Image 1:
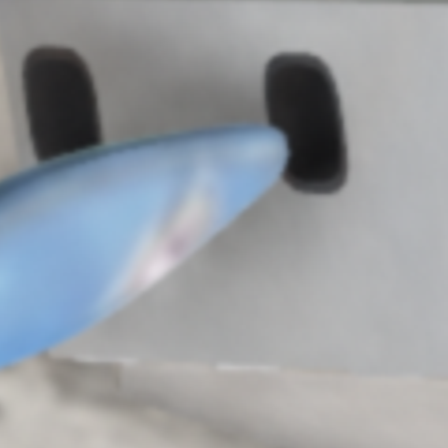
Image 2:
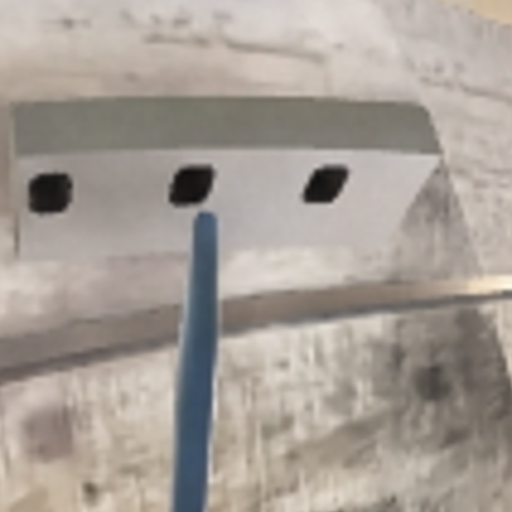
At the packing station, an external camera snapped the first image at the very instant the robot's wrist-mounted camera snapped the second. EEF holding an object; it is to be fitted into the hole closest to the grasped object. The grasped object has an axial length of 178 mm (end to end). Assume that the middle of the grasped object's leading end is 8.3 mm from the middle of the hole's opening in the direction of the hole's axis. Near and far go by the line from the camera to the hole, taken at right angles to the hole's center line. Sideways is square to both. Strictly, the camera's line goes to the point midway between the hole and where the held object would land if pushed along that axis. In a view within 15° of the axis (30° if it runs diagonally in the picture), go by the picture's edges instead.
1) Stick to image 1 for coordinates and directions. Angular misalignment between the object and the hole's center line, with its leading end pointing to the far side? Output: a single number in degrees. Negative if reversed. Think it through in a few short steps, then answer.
If it were straight, the object would be seen about 37° from end-on
It's seen about 49° from end-on
Its rear end leans 49 - 37 = 12° to the far side, so its leading end points to the near side
Answer: -12

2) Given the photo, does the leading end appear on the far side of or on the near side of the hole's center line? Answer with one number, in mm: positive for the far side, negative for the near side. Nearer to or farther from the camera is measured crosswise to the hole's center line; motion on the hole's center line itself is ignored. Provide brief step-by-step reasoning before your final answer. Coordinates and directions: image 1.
Image 1: leading end at (281, 141), hole at (305, 123)
Image 2: leading end at (205, 211), hole at (191, 186)
Let g be the gap along the axis, d the offset away from image 1's camera, and s the offset downward in image 1
s ≈ 0.4 mm
In image 1 it looks 3.5 mm out along the axis: 0.6 g + 0.8 d = 3.5
In image 2 it looks 2.0 mm across the axis (right is positive): -0.98 d + 0.18 s = 2.0
Solving: g = 8.5 mm, d = -2.0 mm
Answer: -2.0
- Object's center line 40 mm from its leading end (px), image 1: (30, 261)
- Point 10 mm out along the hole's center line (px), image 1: (259, 150)
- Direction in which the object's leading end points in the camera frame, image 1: [0.66, -0.33, 0.68]
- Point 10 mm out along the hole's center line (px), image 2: (198, 219)
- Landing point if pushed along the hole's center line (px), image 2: (200, 184)
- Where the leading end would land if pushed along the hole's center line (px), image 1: (319, 119)
